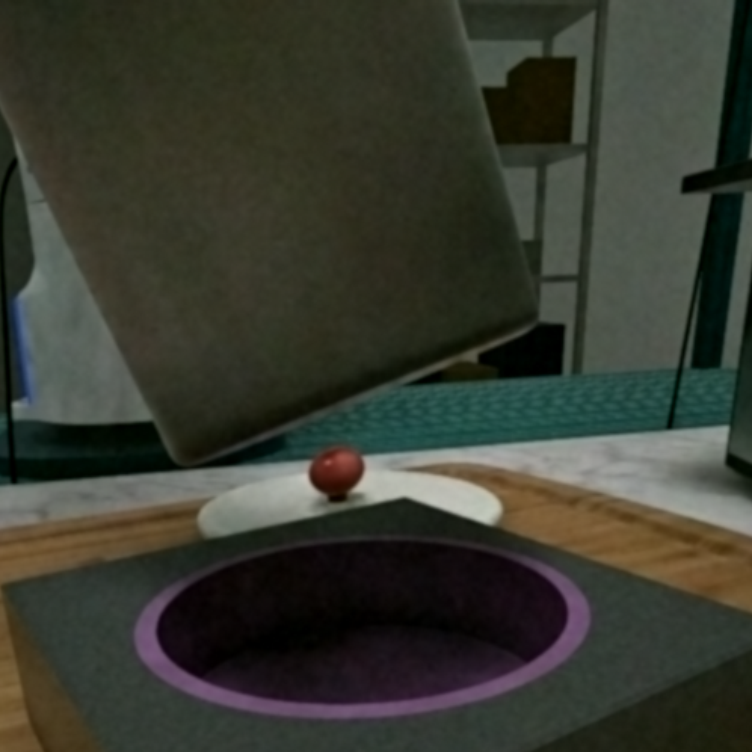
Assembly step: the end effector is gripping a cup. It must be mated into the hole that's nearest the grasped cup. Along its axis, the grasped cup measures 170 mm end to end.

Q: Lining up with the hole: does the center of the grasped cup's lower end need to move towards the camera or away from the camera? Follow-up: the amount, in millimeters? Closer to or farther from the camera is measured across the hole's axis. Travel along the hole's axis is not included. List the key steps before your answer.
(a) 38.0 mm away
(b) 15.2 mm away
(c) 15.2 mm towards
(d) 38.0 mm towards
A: Bottom at [358, 399], hole at [362, 603]
Gap along the axis ≈ 35.1 mm
Pushed straight in, it lands at [363, 573]
Its miss has a component of 29.0 px away from the camera
Scale that way ≈ 1.91 px/mm
Offset = 29.0 / 1.91 = 15.2 mm
=> c
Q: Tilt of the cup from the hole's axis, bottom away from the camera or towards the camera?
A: towards
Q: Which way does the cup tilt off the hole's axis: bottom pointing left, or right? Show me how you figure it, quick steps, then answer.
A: Bottom at [358, 399]
50 mm back along its center line: [255, 128]
If it were straight, that would be at [348, 90]
The difference has a component of 96.8 px left
At about 5.87 px/mm, that's 96.8 / 5.87 = 16.5 mm
Its rear end leans asin(16.5 / 50) = 19° that way, so its bottom points right
=> right
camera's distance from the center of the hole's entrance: 14.4 cm
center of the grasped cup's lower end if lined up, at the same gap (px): [356, 413]
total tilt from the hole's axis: 21 deg
